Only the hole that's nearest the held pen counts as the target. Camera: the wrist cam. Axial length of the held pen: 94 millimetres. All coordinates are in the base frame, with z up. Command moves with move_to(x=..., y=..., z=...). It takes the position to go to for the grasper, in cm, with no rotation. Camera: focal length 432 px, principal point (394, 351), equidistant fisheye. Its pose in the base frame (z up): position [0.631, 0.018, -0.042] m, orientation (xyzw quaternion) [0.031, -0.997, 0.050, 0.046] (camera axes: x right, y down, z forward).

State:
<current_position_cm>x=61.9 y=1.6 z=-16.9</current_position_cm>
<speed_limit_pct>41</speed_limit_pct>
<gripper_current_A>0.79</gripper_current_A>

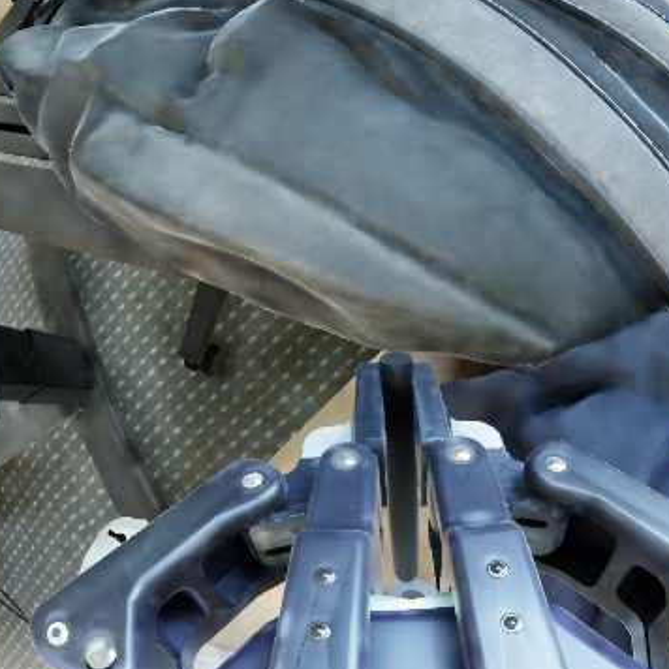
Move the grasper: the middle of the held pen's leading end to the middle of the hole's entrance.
move_to(x=61.4, y=3.2, z=-17.7)
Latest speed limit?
41%
